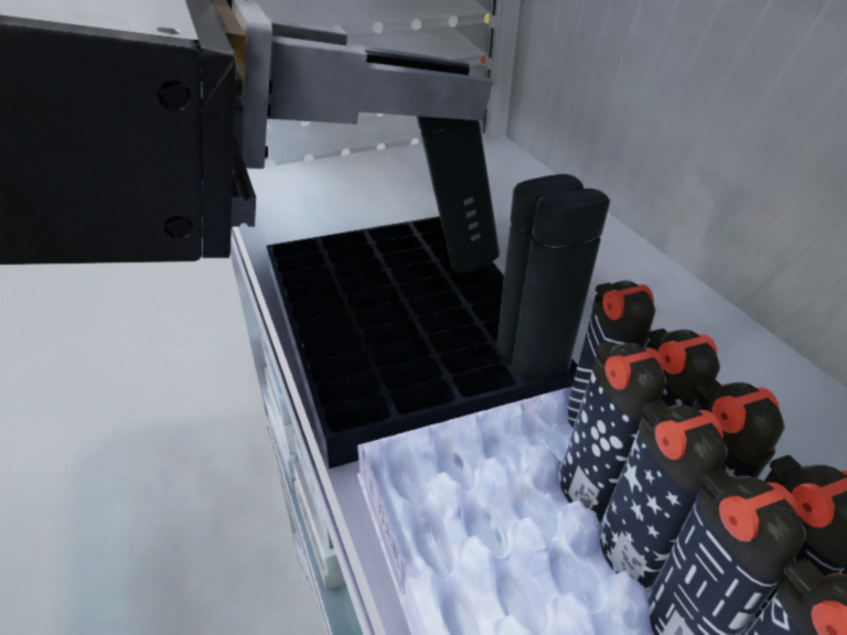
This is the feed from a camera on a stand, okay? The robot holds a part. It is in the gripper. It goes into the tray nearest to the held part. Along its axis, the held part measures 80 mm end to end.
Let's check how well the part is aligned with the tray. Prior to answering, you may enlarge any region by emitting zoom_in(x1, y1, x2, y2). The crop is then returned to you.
zoom_in(340, 70, 660, 390)
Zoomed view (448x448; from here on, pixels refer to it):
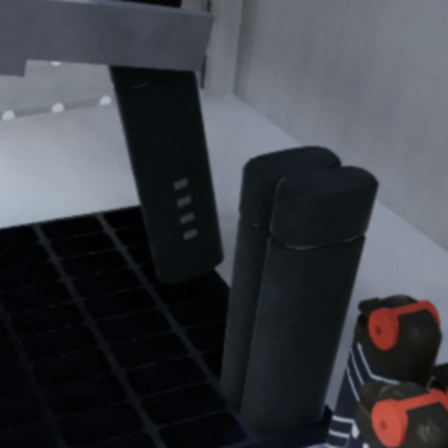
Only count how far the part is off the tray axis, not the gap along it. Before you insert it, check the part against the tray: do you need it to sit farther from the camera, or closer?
Closer
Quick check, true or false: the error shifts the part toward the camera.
False
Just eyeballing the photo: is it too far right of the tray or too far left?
It's too far right.
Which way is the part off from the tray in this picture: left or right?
right
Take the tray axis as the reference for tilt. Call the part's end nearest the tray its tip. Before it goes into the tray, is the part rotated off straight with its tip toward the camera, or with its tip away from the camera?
It's rotated with its tip away from the camera.
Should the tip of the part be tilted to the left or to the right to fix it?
The tip should be tilted to the left.
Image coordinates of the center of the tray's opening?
(182, 280)
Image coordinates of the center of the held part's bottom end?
(191, 268)
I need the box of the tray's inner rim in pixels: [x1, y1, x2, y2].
[100, 204, 286, 381]
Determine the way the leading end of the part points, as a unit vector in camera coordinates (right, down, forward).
[0.21, 0.69, 0.69]
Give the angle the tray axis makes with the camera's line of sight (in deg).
56
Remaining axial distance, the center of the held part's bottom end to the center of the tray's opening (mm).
3 mm
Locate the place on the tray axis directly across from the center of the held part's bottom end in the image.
(182, 270)
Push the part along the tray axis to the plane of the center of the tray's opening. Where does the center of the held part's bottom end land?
(190, 277)
